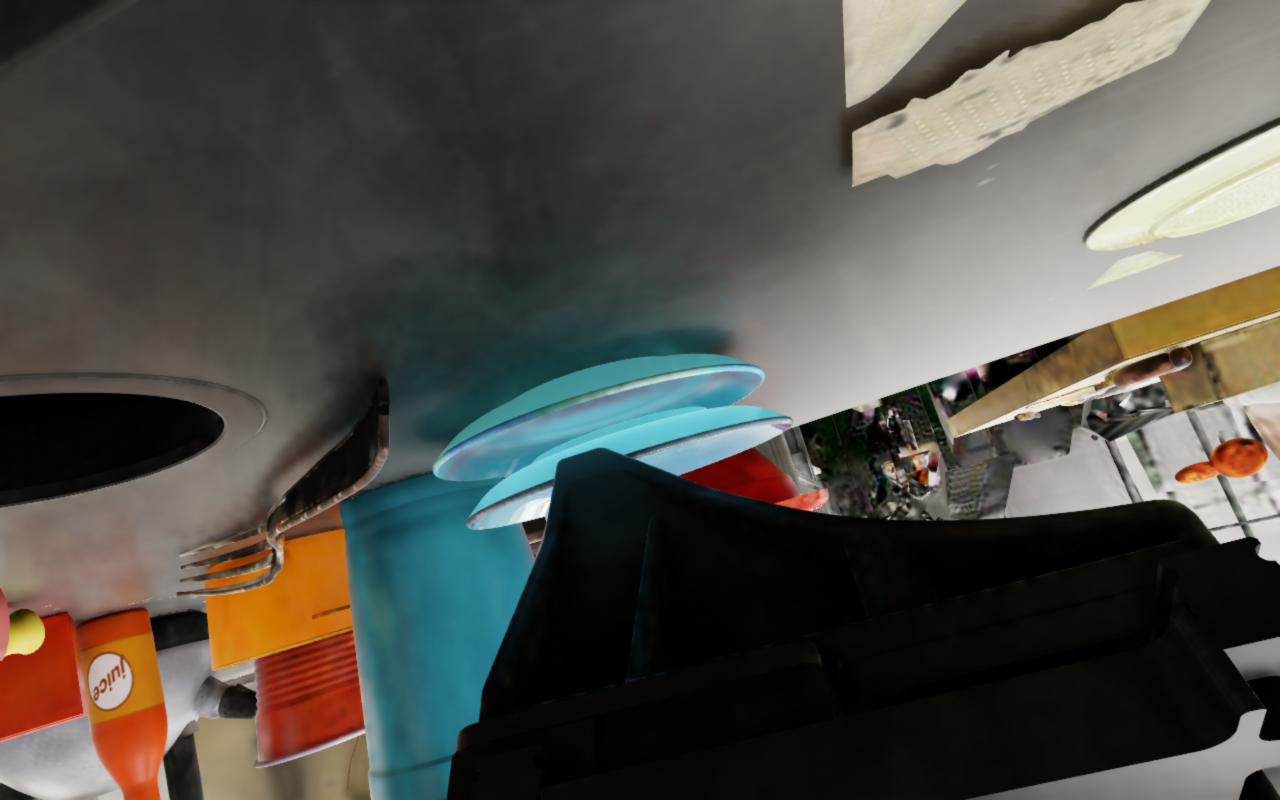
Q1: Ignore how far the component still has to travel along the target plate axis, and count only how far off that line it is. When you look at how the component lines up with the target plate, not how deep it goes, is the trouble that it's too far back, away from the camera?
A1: Yes

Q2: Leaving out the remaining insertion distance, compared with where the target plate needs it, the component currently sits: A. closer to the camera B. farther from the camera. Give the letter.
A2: B

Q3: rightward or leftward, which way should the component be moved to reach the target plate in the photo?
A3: leftward

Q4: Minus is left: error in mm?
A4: 4.2 mm
